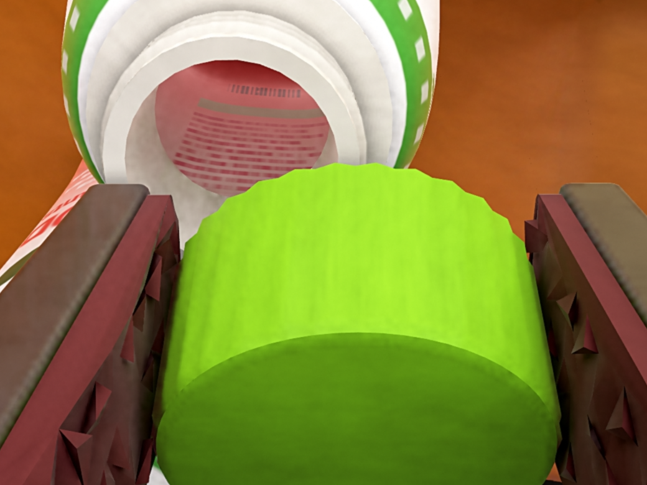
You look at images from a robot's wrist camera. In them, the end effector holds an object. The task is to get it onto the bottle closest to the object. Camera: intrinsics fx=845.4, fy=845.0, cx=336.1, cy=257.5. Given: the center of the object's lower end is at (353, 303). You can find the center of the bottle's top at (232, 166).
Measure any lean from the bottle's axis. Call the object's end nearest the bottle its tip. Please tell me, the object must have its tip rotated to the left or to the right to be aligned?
To the left.
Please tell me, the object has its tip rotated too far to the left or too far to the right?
Too far to the right.
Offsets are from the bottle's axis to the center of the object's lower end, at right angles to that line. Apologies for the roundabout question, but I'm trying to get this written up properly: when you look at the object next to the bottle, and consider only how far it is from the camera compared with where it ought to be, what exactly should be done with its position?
Move it closer to the camera
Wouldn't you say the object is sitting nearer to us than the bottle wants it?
No
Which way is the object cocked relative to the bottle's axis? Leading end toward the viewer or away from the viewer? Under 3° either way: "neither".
toward
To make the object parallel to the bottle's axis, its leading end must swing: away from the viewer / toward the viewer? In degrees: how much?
away, 20°
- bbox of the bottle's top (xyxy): [102, 36, 359, 281]
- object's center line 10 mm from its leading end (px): (355, 396)
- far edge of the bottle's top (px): (235, 282)
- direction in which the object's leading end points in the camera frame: [0.00, -0.70, 0.72]
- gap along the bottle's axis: 12.5 mm
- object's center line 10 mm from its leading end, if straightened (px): (362, 362)
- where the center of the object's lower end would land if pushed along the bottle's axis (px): (345, 248)
